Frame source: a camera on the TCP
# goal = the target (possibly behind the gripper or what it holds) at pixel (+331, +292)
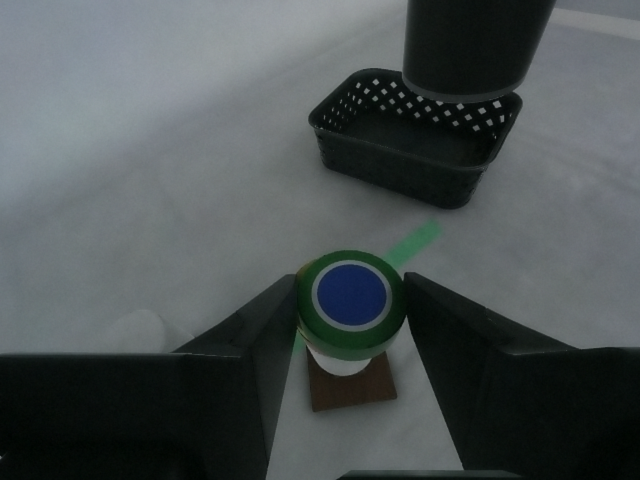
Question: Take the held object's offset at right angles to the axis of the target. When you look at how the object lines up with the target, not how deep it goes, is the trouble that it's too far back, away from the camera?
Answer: No
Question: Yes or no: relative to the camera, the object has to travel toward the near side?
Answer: No
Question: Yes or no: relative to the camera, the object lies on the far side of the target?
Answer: No
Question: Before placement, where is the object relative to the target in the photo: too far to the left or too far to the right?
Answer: It's too far to the right.
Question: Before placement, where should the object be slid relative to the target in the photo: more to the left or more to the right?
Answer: It should be slid more to the left.
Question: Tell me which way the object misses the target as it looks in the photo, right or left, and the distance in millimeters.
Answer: Right, 6.0 millimeters
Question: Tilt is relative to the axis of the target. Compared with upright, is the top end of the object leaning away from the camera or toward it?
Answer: away
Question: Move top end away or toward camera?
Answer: toward
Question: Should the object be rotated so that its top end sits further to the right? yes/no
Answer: no
